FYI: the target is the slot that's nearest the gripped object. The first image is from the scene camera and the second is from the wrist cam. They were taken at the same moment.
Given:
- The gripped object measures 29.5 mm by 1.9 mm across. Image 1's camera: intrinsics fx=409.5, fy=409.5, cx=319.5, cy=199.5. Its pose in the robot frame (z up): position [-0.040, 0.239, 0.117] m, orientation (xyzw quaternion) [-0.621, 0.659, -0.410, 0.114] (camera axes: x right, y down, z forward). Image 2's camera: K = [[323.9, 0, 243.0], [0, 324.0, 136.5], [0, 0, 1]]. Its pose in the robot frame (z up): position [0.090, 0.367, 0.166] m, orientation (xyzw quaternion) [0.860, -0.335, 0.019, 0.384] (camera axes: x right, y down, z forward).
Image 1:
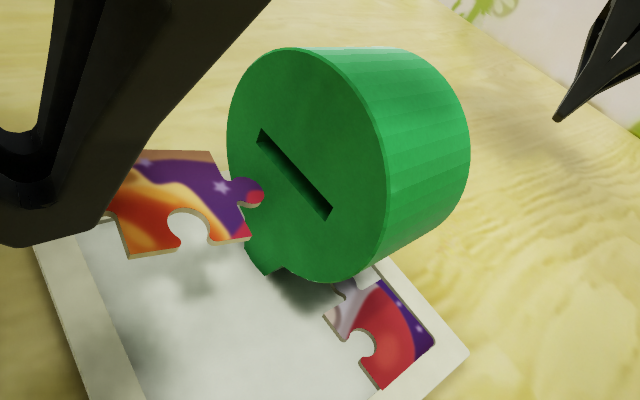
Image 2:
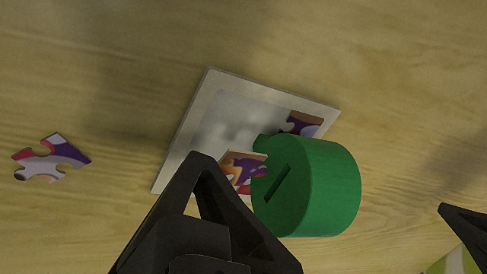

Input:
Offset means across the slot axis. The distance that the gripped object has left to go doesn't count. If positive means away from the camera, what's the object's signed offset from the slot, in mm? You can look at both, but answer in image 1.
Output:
+7 mm

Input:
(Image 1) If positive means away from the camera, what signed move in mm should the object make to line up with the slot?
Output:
-7 mm

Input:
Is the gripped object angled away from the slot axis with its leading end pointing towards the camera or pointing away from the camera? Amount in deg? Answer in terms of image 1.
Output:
2° away

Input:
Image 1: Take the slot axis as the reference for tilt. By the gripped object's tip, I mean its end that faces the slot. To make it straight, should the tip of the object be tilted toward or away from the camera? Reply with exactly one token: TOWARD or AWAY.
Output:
TOWARD

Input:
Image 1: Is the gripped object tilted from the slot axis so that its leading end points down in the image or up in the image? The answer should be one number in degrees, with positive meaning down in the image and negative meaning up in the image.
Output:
11

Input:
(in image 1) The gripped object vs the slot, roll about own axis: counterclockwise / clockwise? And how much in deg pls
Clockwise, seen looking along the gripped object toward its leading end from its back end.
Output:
5° clockwise
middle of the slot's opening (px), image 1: x=291, y=172
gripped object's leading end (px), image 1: x=261, y=191
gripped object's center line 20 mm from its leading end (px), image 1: x=195, y=195
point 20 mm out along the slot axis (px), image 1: x=231, y=190
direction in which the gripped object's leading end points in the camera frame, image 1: [0.72, -0.06, 0.69]
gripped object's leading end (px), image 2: x=265, y=172
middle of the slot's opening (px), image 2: x=276, y=183
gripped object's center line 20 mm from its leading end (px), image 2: x=241, y=169
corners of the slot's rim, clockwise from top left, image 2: x=287, y=162, x=291, y=168, x=266, y=204, x=263, y=197
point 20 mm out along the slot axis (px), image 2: x=249, y=181
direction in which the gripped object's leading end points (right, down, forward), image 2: [0.75, 0.14, 0.64]
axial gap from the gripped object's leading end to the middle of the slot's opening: 7 mm
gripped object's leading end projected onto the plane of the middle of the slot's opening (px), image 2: x=274, y=172
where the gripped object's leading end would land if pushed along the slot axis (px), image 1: x=279, y=185

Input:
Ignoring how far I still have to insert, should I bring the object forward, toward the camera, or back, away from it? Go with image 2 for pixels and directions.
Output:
I should bring it forward.

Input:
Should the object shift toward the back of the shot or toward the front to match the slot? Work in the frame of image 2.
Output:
Toward the front

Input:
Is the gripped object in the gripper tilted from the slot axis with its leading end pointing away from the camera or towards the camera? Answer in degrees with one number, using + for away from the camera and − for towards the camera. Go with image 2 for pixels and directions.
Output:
11

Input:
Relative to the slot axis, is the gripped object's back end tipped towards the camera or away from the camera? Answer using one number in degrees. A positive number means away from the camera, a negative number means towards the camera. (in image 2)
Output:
-11
